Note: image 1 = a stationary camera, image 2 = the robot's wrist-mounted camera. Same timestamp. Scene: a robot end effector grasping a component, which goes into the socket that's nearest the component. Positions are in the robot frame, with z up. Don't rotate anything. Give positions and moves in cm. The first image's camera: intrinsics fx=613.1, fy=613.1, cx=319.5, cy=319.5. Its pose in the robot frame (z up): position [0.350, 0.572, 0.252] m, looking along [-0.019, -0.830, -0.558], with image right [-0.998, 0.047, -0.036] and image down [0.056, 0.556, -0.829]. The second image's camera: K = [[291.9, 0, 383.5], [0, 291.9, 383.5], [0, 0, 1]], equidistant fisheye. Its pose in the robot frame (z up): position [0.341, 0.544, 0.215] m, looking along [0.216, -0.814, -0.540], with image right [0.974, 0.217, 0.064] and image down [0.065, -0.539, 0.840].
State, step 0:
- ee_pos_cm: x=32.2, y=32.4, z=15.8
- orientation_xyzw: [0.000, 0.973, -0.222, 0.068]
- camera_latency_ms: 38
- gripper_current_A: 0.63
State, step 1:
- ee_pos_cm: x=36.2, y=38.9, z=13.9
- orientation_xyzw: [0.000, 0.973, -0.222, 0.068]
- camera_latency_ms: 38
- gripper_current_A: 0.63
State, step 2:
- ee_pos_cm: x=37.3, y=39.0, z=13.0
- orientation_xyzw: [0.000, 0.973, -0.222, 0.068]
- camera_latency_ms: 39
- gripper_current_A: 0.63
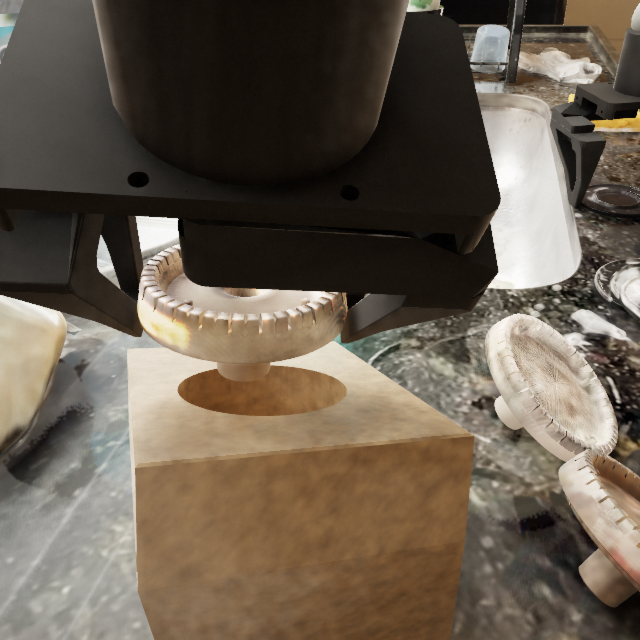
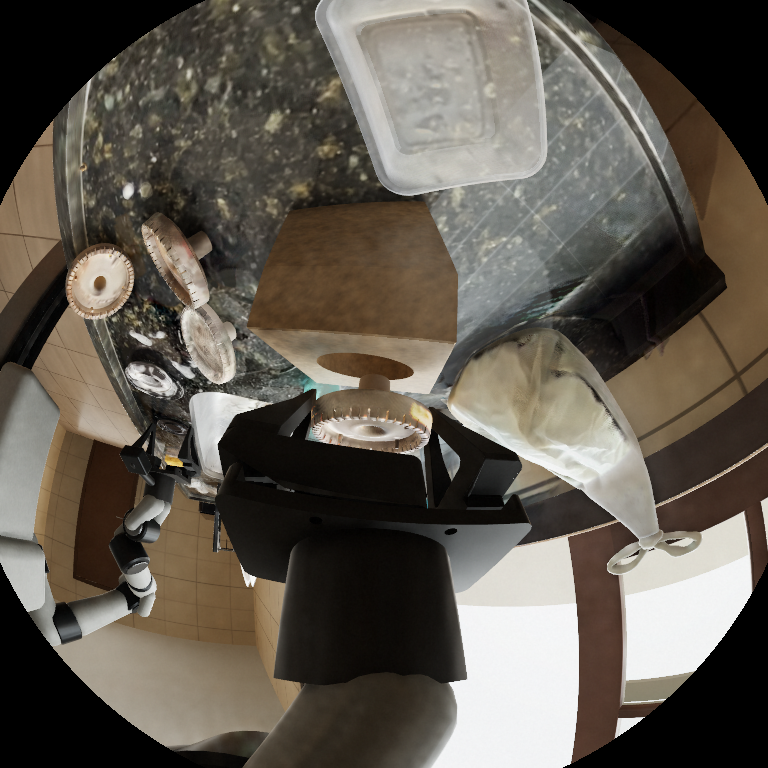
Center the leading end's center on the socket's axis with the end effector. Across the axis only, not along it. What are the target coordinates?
x=36.6, y=39.0, z=12.9
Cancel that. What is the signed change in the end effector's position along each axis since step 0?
x=5.1, y=6.6, z=-2.8
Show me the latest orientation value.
[0.000, 0.973, -0.222, 0.068]
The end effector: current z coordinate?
13.0
